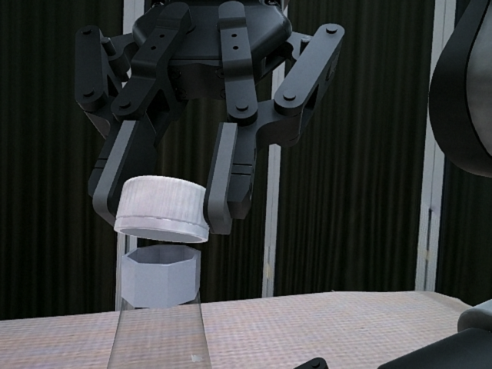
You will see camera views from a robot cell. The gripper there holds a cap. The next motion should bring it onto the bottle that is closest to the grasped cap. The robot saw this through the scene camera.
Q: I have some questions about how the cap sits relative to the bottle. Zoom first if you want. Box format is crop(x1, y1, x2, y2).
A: crop(50, 130, 220, 300)
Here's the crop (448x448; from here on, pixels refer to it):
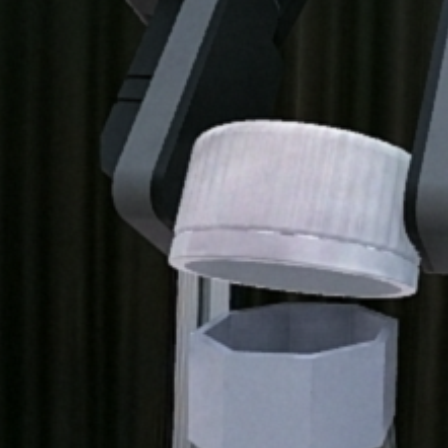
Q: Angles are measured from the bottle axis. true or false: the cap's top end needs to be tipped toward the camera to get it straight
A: true
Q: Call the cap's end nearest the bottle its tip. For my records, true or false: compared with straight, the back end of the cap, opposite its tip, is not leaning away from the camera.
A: False
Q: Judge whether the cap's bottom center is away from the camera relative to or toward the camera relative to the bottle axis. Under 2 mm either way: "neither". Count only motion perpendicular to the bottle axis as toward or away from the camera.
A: neither
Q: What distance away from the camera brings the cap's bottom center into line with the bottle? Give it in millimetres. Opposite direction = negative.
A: 0
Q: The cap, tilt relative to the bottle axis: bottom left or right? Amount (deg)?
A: Left, 8 degrees
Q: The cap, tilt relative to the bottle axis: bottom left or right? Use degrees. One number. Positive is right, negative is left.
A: -8
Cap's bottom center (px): (296, 280)
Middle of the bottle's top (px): (299, 326)
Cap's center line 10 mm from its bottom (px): (309, 205)
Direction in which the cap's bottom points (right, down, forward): [-0.08, 0.95, -0.32]
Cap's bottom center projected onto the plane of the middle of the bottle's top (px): (295, 326)
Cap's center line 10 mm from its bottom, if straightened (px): (299, 204)
